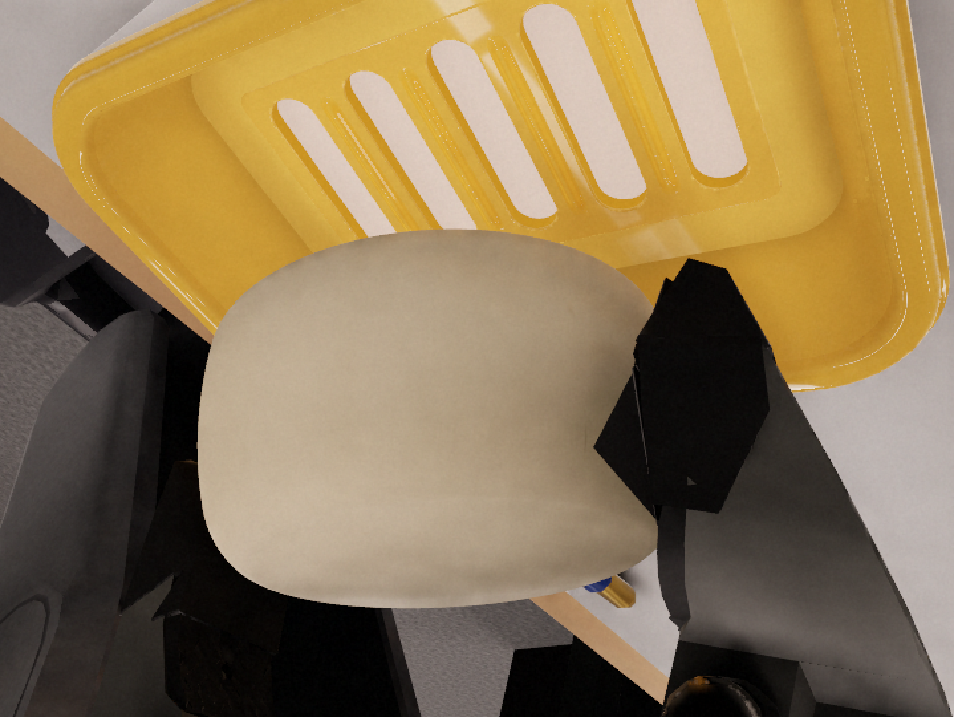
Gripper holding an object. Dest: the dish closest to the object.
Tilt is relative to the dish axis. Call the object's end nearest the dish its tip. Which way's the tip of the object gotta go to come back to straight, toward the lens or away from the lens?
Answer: Away
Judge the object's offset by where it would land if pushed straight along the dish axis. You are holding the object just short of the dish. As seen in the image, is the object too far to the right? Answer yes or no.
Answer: Yes
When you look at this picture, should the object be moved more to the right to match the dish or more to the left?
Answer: left
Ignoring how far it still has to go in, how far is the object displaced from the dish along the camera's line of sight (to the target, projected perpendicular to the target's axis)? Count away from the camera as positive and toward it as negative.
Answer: +4.0 mm
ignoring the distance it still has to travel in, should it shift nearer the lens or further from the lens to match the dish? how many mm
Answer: nearer the lens, 4.0 mm
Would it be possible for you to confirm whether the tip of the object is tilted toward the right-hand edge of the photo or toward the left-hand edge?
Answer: It is tilted toward the left-hand edge.
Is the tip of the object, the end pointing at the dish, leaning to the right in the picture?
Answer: No
